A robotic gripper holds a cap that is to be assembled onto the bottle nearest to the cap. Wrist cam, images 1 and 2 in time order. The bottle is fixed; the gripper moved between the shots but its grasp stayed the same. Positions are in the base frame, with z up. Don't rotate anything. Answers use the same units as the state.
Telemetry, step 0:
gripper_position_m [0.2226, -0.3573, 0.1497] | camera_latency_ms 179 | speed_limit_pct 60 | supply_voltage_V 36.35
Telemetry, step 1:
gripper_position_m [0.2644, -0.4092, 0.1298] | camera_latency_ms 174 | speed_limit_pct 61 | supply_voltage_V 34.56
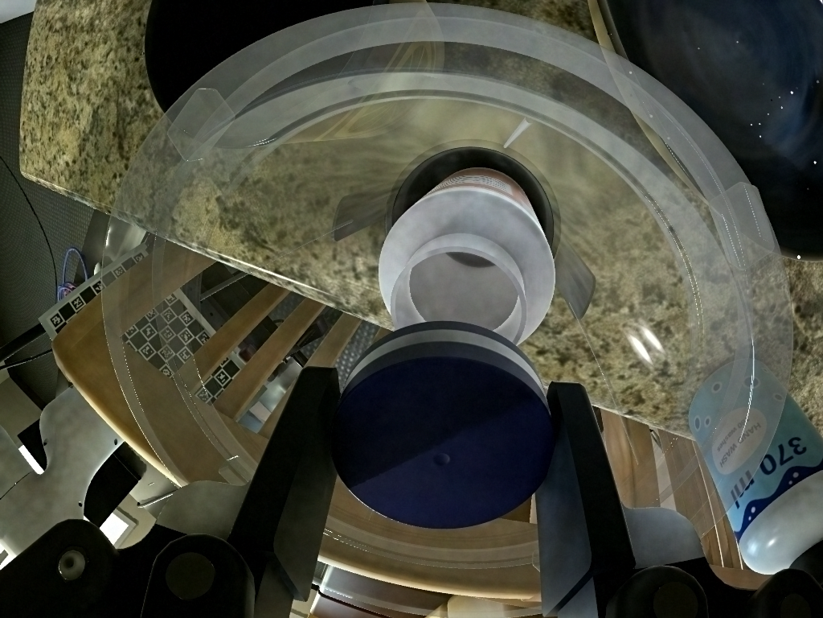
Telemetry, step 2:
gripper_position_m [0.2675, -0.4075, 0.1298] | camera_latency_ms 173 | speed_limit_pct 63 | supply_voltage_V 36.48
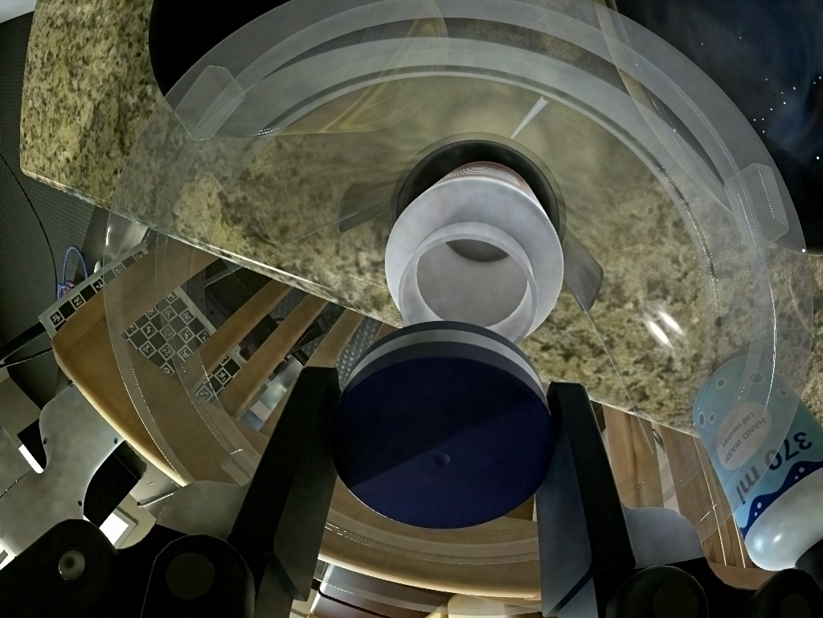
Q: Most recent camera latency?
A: 173 ms
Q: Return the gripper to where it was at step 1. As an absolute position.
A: [0.2644, -0.4092, 0.1298]
